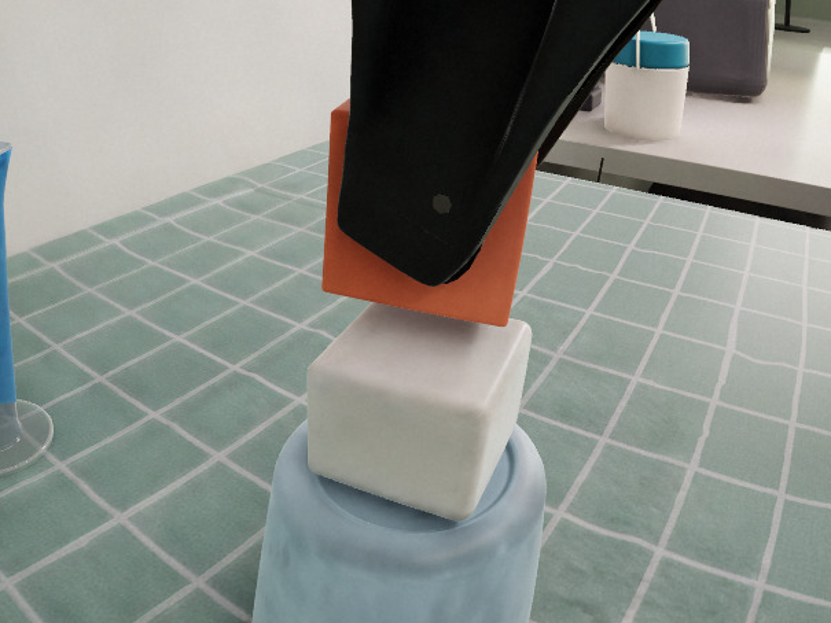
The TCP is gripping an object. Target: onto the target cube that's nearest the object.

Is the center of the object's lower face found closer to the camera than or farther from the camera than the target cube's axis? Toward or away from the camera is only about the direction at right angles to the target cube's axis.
farther

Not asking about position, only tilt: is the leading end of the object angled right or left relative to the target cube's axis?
left

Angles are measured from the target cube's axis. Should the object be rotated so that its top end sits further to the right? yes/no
no

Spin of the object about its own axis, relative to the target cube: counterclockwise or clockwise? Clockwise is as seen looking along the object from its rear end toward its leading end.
counterclockwise

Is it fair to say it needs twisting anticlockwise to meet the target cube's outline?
No

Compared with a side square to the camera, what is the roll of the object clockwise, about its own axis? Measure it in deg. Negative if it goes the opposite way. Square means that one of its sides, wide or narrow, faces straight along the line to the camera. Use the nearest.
7

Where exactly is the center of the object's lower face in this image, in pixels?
(429, 269)

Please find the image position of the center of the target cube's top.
(427, 342)

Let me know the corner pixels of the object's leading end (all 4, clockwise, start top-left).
(369, 222), (520, 248), (506, 330), (319, 292)

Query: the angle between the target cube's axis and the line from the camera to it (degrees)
57°

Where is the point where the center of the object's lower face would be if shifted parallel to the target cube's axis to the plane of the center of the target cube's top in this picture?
(428, 298)

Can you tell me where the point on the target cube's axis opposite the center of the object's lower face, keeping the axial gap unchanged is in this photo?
(429, 310)

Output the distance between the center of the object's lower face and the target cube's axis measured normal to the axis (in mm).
17 mm
